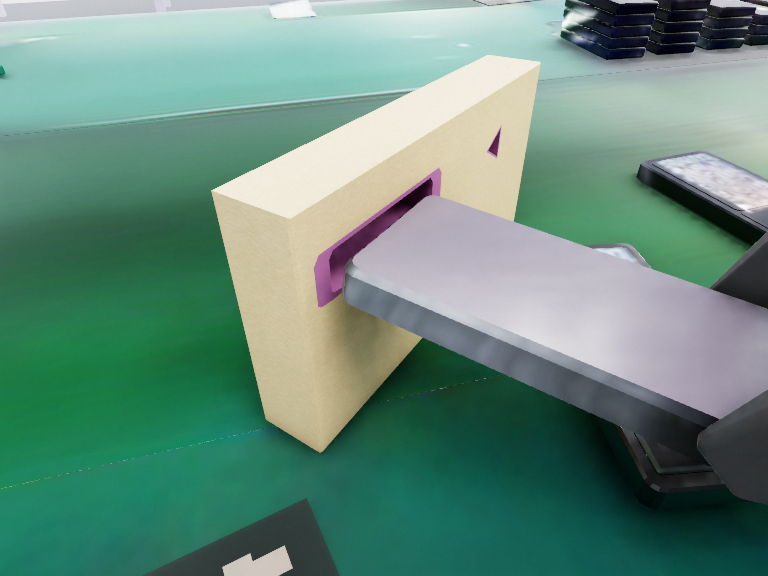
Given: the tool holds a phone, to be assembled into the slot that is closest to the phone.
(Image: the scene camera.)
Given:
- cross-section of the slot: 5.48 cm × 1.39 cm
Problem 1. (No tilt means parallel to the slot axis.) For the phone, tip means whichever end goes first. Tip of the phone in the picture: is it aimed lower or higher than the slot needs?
higher

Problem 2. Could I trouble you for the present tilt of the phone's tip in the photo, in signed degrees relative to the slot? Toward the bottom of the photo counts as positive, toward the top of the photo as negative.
-2°

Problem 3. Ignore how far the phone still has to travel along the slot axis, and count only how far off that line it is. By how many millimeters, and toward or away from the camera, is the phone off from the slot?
5.5 mm toward the camera.

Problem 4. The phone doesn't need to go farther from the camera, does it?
Yes, it does.

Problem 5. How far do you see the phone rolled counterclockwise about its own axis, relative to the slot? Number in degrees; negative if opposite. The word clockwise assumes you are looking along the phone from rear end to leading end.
-4

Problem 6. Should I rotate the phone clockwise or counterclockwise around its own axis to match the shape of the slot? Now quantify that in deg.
Counterclockwise, 4 deg

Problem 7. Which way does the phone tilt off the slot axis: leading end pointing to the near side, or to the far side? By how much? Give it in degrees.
Near side, 7 deg

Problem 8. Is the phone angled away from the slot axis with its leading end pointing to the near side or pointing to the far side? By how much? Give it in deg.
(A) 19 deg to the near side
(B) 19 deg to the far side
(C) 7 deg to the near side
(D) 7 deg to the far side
C
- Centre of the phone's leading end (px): (386, 239)
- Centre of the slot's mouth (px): (387, 230)
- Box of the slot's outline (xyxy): [330, 180, 432, 289]
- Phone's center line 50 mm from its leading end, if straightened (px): (557, 298)
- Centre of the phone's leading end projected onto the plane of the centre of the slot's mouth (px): (376, 235)
